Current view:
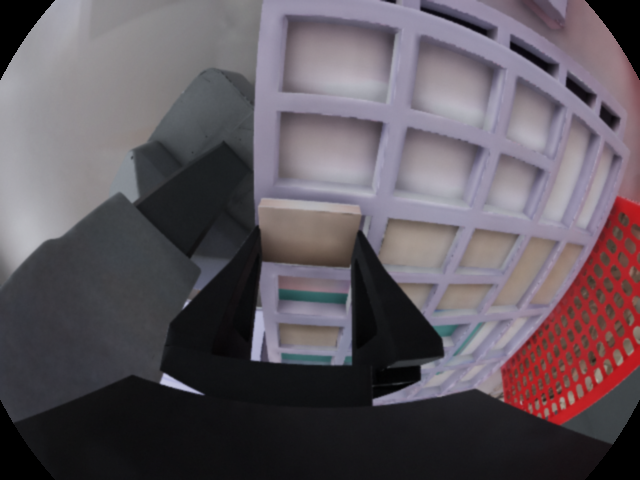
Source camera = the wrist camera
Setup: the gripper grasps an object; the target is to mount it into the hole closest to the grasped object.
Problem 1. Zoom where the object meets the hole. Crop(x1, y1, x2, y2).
crop(200, 100, 430, 330)
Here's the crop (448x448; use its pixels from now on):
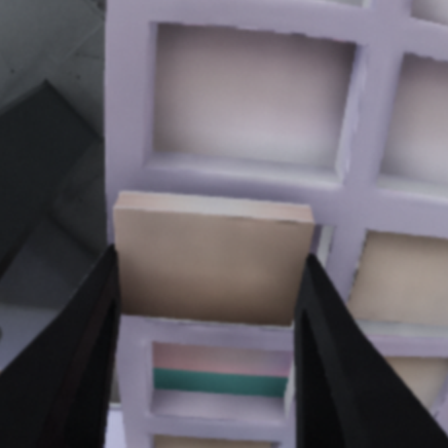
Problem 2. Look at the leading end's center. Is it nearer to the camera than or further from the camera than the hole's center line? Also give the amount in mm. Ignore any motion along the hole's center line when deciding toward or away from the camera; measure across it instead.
nearer, 10.7 mm
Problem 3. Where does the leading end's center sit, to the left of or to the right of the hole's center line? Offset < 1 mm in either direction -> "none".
left
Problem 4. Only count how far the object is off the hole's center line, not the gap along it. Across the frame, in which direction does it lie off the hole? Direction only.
left
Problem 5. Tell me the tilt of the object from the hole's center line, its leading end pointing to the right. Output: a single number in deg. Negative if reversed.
0
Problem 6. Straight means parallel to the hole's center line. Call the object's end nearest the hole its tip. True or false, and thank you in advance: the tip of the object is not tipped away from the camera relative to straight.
True
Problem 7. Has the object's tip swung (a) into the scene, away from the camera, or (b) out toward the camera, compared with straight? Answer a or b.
b
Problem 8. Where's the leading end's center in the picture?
[211, 252]
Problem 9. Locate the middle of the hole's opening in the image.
[233, 276]
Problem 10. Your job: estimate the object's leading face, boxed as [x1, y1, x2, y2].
[120, 189, 310, 306]
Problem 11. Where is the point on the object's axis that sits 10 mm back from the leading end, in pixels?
[209, 273]
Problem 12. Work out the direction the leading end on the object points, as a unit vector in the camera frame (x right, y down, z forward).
[0.00, -0.61, 0.79]
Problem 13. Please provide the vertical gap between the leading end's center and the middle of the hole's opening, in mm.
3.9 mm
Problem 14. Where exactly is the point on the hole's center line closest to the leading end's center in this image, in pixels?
[233, 283]
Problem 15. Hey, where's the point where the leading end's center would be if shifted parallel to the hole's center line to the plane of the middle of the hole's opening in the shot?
[211, 245]
